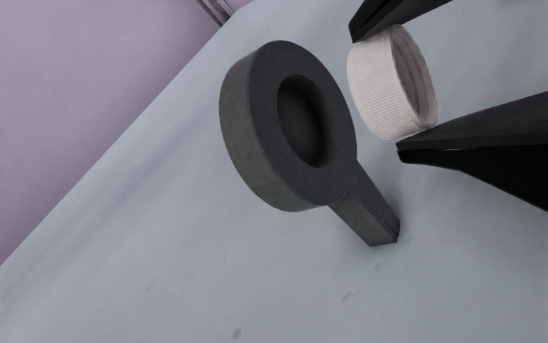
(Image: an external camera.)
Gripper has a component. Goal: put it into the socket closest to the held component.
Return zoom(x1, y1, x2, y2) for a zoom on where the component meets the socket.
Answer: zoom(240, 0, 460, 220)
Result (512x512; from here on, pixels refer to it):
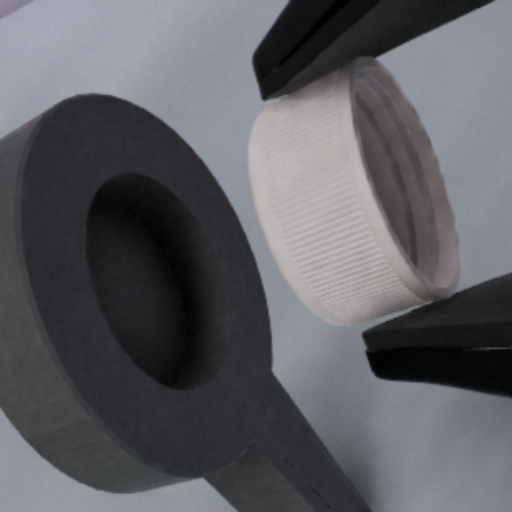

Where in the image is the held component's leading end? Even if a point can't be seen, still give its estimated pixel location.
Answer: (303, 219)

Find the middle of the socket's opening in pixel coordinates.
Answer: (163, 280)

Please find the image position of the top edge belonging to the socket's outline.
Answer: (120, 173)

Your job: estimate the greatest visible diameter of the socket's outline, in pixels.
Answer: 228

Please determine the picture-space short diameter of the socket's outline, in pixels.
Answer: 126

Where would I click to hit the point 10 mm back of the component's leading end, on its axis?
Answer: (378, 189)

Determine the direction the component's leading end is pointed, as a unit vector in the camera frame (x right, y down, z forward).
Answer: [-0.76, 0.25, 0.60]

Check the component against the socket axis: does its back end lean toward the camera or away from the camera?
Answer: Away

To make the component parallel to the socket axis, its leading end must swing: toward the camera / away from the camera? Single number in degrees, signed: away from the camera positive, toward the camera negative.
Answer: 3

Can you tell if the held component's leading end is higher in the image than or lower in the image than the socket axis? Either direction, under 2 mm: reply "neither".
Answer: neither

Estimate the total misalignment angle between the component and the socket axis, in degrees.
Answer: 3
